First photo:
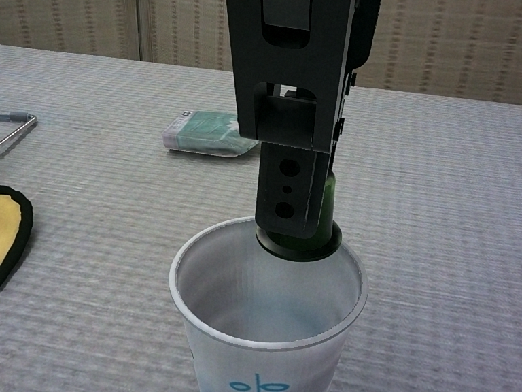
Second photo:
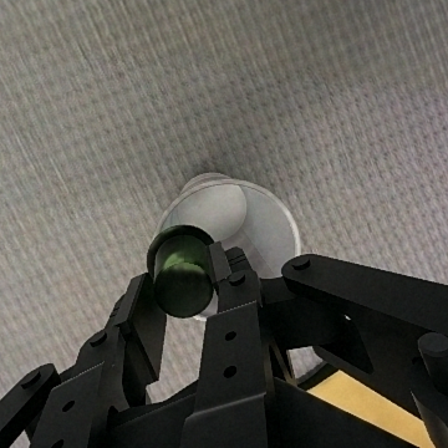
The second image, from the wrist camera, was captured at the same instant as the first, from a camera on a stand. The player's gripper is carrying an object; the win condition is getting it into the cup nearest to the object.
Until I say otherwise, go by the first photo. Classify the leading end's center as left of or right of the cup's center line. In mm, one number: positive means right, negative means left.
10.6

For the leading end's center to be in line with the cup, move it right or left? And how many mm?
10.6 mm left

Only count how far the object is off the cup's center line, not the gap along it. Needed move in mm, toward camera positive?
18.5 mm

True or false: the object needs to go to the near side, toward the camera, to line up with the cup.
True

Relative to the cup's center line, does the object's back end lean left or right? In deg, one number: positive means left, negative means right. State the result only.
0
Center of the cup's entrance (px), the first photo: [268, 270]
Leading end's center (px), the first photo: [298, 235]
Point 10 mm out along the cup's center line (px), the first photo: [269, 249]
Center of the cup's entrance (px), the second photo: [226, 253]
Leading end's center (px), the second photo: [183, 259]
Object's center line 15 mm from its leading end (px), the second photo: [183, 274]
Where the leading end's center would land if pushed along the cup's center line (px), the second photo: [183, 256]
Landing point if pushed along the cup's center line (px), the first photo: [297, 242]
